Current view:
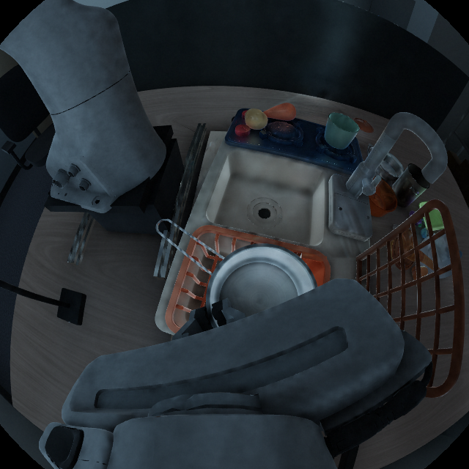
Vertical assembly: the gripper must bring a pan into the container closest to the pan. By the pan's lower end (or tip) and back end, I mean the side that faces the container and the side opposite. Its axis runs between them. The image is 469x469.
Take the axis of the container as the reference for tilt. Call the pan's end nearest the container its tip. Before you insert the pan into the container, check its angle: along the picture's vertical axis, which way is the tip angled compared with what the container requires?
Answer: Up
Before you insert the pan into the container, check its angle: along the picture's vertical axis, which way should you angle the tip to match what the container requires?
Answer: Down
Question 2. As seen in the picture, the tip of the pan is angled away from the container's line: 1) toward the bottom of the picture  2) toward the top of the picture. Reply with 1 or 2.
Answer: 2
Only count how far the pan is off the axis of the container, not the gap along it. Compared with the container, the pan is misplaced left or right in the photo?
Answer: Right
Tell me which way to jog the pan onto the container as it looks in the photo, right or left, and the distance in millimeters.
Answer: Left, 5 millimeters
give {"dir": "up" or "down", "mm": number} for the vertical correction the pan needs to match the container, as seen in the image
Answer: {"dir": "up", "mm": 11}
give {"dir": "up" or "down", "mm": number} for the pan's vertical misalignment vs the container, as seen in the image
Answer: {"dir": "down", "mm": 11}
